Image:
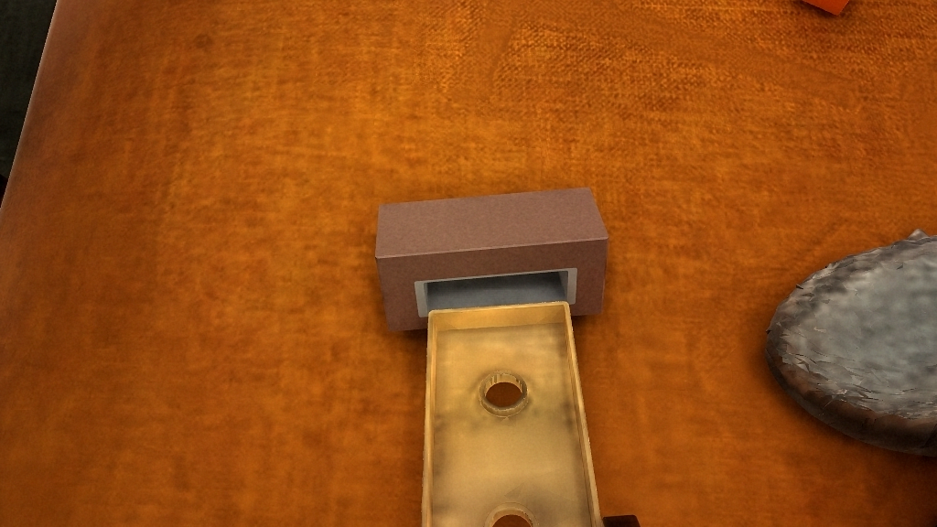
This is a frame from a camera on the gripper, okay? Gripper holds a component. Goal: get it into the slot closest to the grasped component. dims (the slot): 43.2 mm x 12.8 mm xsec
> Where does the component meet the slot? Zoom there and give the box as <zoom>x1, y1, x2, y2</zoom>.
<zoom>310, 147, 690, 527</zoom>
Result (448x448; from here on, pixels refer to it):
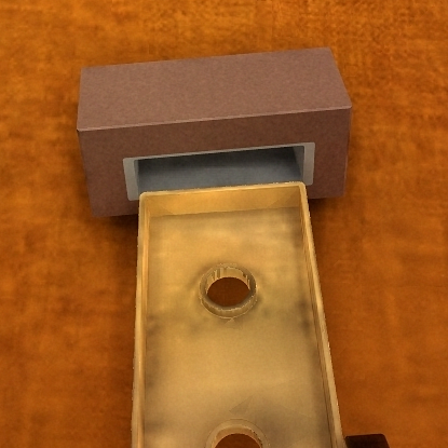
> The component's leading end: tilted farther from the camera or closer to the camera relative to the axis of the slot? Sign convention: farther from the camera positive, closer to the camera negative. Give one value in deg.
-7
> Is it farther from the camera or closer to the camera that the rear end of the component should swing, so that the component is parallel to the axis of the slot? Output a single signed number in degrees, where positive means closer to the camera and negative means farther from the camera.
7
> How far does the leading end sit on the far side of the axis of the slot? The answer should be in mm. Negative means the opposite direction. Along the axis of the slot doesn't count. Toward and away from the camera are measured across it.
0
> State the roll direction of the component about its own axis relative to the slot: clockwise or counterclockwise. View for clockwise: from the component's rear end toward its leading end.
Counterclockwise
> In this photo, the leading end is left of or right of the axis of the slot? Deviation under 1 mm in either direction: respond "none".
none
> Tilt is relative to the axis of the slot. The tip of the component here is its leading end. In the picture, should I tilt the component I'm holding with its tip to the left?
Yes
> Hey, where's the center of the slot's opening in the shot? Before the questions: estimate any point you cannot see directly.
(219, 171)
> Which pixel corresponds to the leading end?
(222, 198)
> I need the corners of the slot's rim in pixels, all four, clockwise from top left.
(133, 159), (304, 145), (303, 183), (138, 197)
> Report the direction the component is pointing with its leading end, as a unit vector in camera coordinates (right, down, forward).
[-0.01, -0.71, 0.70]
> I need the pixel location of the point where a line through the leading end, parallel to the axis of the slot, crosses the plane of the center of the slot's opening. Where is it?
(218, 170)
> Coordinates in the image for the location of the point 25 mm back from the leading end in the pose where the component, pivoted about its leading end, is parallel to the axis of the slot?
(233, 275)
